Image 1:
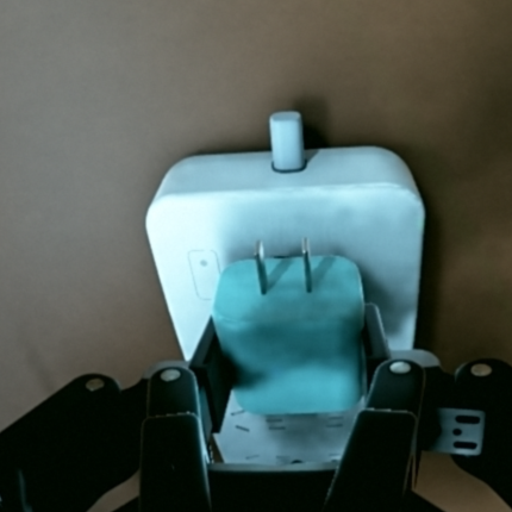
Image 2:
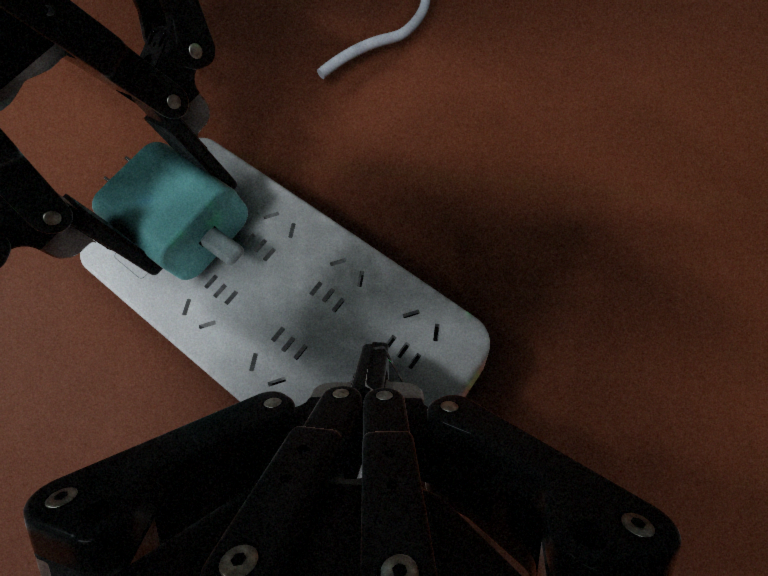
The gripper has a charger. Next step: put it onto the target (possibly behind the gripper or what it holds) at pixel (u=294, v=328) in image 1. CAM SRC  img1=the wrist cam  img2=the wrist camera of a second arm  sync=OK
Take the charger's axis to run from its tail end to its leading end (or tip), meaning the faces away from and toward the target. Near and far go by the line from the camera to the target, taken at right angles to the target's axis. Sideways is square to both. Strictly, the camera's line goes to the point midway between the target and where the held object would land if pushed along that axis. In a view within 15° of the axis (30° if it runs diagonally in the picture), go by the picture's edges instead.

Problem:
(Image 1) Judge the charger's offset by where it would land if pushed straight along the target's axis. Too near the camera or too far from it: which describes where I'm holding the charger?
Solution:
Too near the camera.

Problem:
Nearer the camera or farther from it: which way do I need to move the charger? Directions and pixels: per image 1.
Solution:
Farther from it.
